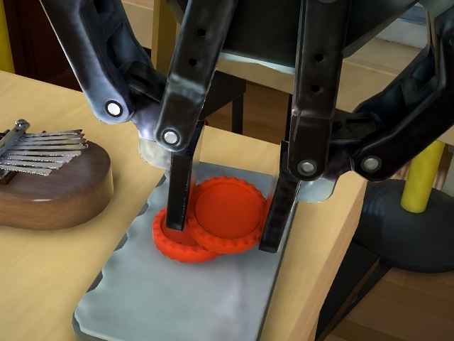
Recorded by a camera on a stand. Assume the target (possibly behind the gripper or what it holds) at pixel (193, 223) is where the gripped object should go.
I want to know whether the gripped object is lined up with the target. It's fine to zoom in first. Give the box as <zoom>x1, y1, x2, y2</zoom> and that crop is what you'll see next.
<zoom>130, 60, 400, 330</zoom>
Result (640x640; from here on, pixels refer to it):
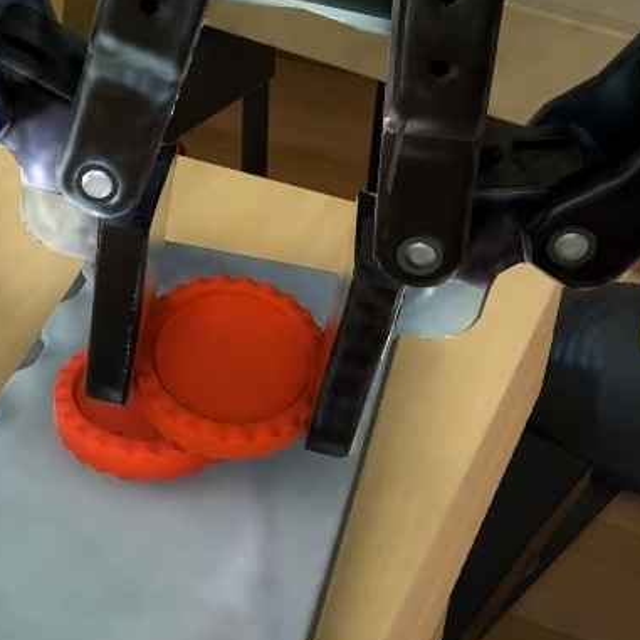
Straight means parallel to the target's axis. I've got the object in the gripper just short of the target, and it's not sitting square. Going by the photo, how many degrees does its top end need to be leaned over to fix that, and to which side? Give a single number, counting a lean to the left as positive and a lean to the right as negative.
5°
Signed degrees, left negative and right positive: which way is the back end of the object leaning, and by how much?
+5°
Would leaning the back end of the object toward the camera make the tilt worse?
Yes
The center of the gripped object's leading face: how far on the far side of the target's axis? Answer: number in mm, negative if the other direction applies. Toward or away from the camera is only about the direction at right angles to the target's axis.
-3
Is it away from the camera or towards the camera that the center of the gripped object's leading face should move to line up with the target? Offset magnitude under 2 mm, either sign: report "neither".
Away
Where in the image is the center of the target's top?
(150, 386)
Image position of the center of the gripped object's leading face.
(227, 374)
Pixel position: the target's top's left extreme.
(53, 385)
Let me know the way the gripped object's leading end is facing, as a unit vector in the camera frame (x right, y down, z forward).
[-0.12, 0.61, 0.78]
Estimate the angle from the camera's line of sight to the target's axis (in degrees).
50
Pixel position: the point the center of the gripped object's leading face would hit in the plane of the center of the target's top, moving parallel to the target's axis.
(226, 400)
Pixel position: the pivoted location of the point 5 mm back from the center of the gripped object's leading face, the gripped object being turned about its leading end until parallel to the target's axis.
(228, 350)
